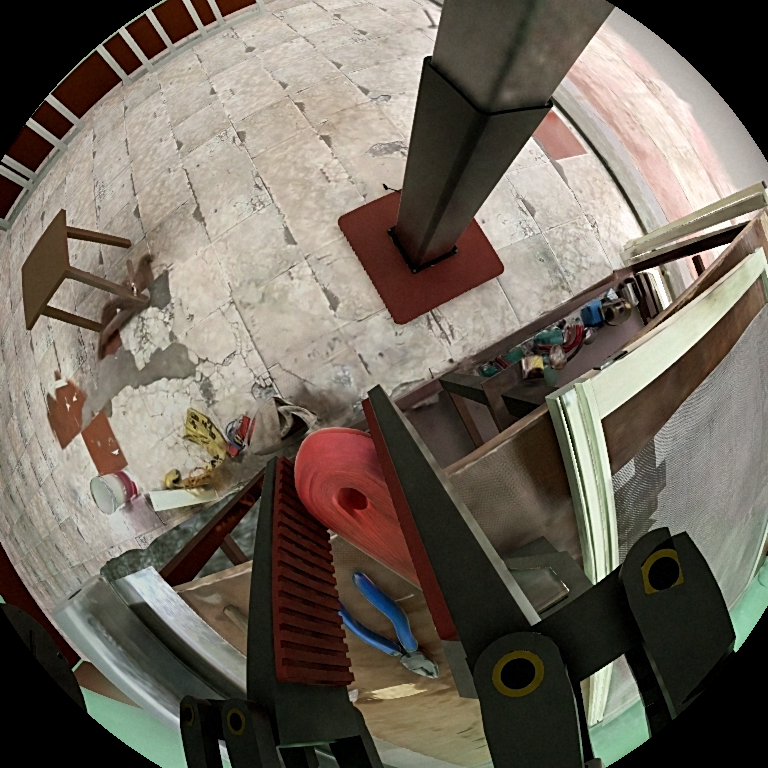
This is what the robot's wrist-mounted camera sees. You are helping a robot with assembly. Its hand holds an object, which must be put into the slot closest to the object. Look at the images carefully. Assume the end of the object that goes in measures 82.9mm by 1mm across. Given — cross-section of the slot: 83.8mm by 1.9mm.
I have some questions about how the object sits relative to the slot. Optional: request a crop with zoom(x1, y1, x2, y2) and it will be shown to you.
zoom(210, 290, 650, 730)
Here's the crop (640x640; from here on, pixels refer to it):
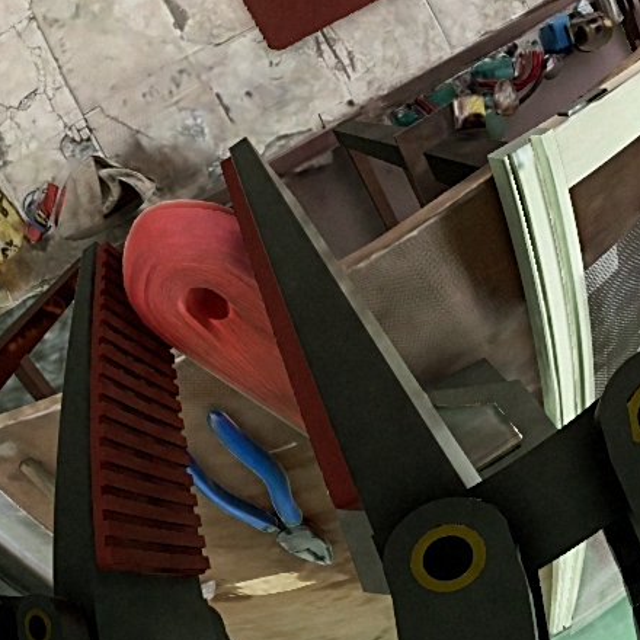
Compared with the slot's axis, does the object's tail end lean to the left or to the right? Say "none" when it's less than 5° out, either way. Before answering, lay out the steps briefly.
Leading end at (450, 481)
50 mm back along its center line: (420, 461)
If it were straight, that would be at (433, 455)
The difference has a component of 14.3 px to the left
At about 2.45 px/mm, that's 14.3 / 2.45 = 5.8 mm
Its tail end leans asin(5.8 / 50) = 7° that way, so its leading end points to the right
So: left
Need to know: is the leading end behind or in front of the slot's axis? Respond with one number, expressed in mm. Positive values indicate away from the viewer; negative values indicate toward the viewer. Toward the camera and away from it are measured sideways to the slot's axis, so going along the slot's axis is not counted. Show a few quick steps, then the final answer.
Leading end at (450, 481), slot at (452, 486)
Gap along the axis ≈ 15.7 mm
Pushed straight in, it lands at (454, 488)
Its miss has a component of 2.3 px toward the viewer
Scale that way ≈ 1.61 px/mm
Offset = 2.3 / 1.61 = 1.4 mm
So: -1.4
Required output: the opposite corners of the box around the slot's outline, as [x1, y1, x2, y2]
[380, 444, 520, 522]
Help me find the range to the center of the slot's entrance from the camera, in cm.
26.6 cm
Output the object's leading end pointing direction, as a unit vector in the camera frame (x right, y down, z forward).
[0.57, 0.74, 0.36]
